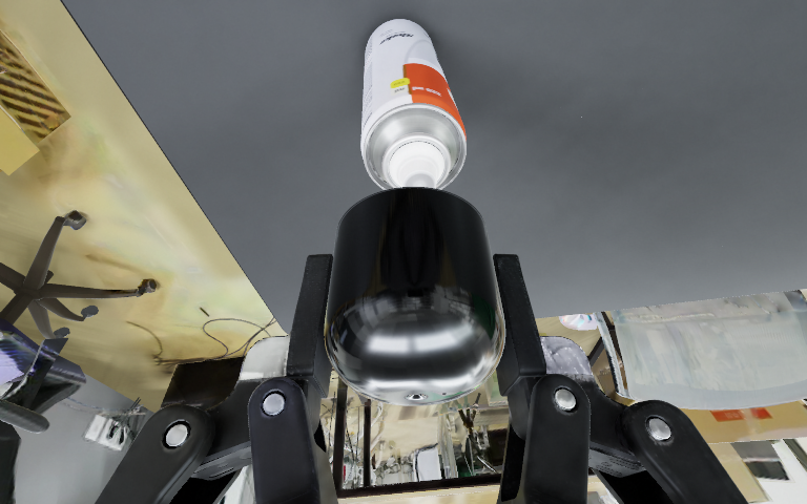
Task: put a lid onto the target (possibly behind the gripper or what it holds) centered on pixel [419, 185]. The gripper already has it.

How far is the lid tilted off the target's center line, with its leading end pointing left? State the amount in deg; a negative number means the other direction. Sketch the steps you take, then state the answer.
Leading end at [411, 242]
50 mm back along its center line: [415, 387]
If it were straight, that would be at [426, 379]
The difference has a component of 12.2 px left
At about 3.82 px/mm, that's 12.2 / 3.82 = 3.2 mm
Its tail end leans asin(3.2 / 50) = 4° that way, so its leading end points right
Answer: -4
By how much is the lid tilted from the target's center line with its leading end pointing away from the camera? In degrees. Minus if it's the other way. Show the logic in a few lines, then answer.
If it were straight, the lid would be seen about 45° from end-on
It's seen about 51° from end-on
Its tail end leans 51 - 45 = 6° farther from the camera, so its leading end points closer to the camera
Answer: -6
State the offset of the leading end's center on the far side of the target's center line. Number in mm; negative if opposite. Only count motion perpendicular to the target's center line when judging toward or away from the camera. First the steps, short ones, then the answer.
Leading end at [411, 242], target at [419, 185]
Gap along the axis ≈ 38.0 mm
Pushed straight on, it lands at [404, 180]
Its miss has a component of 8.0 px closer to the camera
Scale that way ≈ 1.91 px/mm
Offset = 8.0 / 1.91 = 4.2 mm
Answer: -4.2
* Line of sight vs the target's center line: 36 degrees
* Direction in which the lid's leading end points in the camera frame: [-0.01, -0.80, 0.60]
